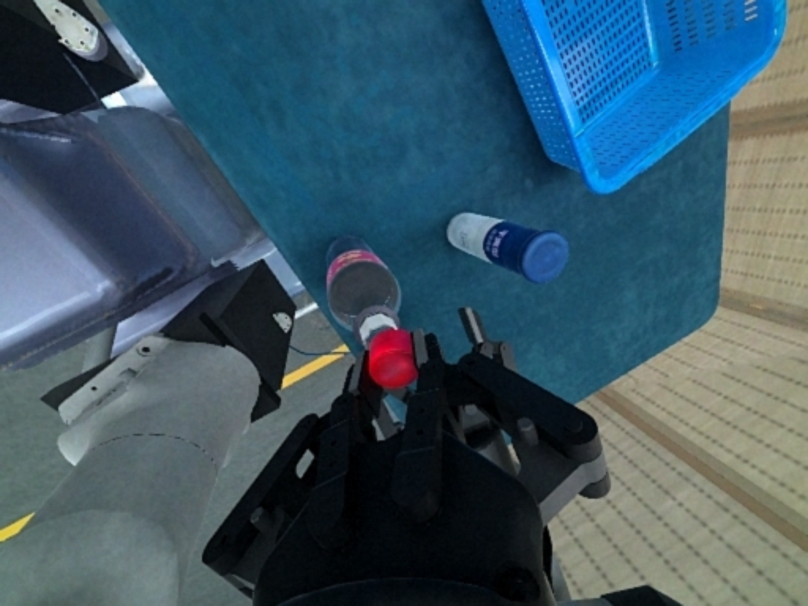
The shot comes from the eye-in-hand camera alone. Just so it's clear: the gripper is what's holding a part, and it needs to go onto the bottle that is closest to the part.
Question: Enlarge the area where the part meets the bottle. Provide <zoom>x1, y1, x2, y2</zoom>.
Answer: <zoom>320, 280, 480, 440</zoom>
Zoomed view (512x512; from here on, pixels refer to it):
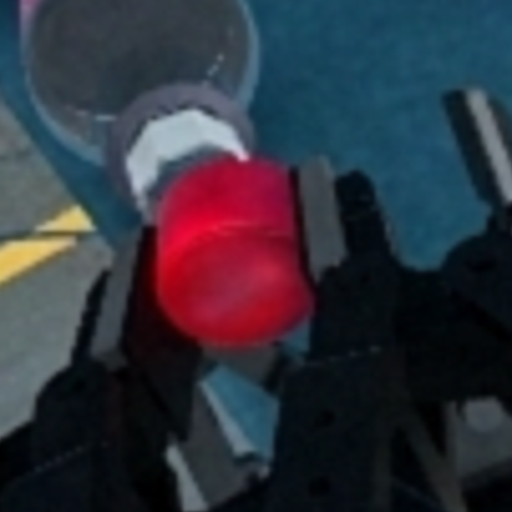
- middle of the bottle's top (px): (199, 198)
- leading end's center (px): (237, 220)
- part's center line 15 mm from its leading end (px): (240, 274)
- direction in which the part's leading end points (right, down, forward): [-0.07, -0.51, 0.86]
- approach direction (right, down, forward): [-0.26, -0.37, 0.89]
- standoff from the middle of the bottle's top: 6.3 mm
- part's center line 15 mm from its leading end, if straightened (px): (256, 263)
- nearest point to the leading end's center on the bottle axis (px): (205, 214)
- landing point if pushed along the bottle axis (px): (229, 204)

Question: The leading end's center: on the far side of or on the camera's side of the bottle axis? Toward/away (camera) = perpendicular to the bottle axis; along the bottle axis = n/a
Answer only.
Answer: far side

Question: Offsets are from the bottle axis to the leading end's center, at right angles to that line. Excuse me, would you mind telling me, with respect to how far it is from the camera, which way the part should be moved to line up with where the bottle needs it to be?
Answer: Nearer the camera

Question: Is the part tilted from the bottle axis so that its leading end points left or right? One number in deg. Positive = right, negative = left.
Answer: 12.8

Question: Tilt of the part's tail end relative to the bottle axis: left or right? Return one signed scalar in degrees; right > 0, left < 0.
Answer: -12.8

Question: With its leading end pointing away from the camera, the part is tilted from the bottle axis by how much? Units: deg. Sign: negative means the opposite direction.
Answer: -4.7
